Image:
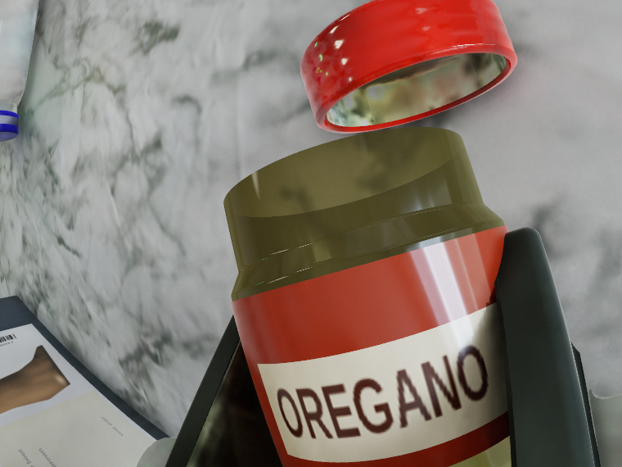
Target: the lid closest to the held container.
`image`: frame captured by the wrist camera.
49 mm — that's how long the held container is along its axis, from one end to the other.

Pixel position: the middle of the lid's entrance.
(418, 96)
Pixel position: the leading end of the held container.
(345, 179)
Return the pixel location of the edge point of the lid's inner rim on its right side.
(508, 71)
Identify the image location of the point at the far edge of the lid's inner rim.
(417, 119)
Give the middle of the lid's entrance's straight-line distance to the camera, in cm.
8.6 cm
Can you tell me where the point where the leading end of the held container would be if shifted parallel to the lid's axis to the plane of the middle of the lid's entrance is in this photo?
(322, 100)
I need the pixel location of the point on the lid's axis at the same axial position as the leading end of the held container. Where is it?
(440, 161)
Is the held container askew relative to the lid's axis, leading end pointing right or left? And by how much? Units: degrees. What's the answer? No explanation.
0°
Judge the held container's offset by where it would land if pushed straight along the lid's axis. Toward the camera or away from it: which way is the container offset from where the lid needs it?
Toward
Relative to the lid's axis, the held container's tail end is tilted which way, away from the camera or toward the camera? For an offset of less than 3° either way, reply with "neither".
Toward
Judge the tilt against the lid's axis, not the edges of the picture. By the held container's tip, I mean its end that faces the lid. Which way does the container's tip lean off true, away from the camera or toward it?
Away
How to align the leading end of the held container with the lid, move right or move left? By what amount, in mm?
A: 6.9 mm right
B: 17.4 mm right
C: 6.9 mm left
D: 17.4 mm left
B
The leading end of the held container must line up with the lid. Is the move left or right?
Right
